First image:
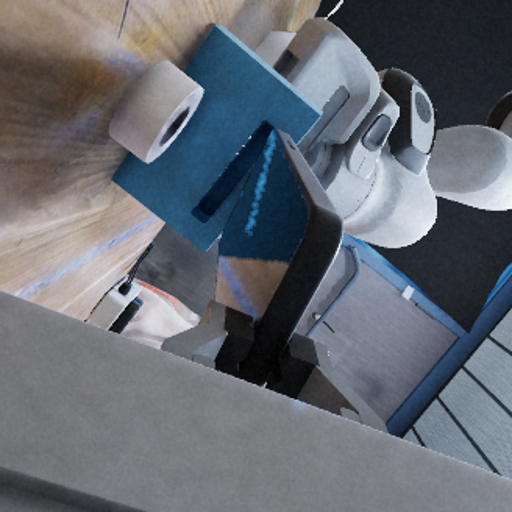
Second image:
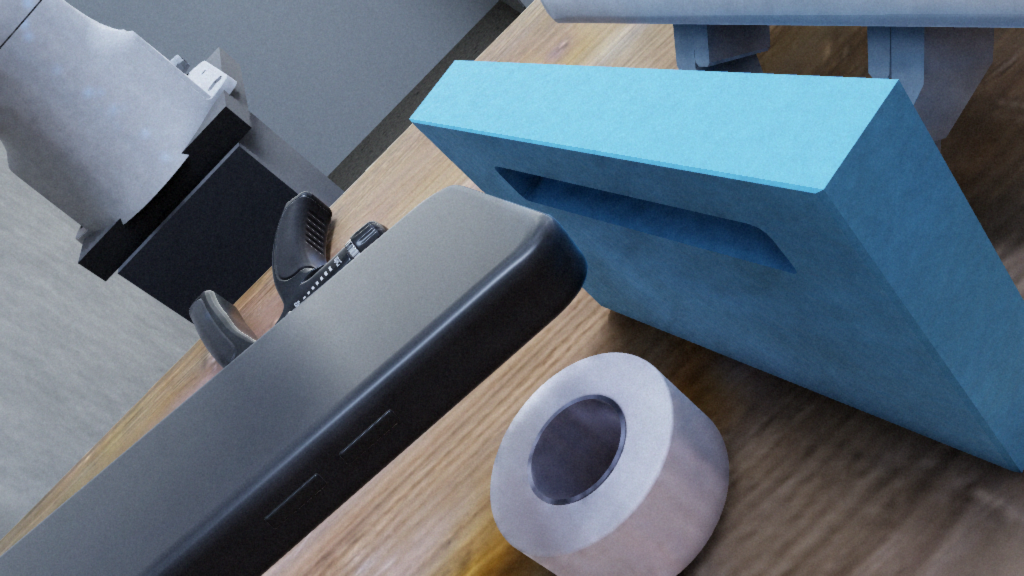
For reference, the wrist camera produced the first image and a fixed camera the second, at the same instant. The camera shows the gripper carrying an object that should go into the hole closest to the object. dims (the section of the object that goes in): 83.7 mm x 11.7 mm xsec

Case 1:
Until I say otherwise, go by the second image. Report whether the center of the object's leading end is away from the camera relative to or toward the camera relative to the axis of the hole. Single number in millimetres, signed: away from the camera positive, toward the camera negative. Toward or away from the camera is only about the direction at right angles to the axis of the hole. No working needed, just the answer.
-2.7
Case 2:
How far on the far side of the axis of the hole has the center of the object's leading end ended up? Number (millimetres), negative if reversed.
-2.7
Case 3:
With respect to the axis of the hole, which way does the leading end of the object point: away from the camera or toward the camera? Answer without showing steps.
Toward
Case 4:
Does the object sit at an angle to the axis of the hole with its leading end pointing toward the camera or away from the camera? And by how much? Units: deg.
Toward, 2.8 deg
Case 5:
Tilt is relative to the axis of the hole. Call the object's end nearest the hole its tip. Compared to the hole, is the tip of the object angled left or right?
Right.
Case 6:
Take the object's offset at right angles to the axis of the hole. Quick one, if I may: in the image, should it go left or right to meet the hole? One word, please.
right
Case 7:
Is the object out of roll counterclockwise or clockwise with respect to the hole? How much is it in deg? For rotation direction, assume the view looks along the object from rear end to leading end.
Counterclockwise, 13.1 deg
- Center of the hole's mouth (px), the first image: (233,174)
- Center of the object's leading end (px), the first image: (252,188)
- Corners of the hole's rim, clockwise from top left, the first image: (264,119), (280,132), (204,225), (189,212)
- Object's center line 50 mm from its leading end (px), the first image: (255,213)
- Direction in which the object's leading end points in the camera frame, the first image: [-0.06, -0.32, 0.94]
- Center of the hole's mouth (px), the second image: (618,210)
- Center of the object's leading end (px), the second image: (513,214)
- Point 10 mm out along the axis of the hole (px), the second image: (590,250)
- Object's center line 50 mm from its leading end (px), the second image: (316,383)
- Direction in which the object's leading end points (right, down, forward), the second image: [0.75, -0.65, 0.10]
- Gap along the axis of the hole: 14.0 mm
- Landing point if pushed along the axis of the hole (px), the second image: (555,159)
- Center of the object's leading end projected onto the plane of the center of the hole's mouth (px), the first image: (256,181)
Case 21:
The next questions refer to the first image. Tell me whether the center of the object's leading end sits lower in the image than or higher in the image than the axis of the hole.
Lower
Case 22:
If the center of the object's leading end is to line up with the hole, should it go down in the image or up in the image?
Up
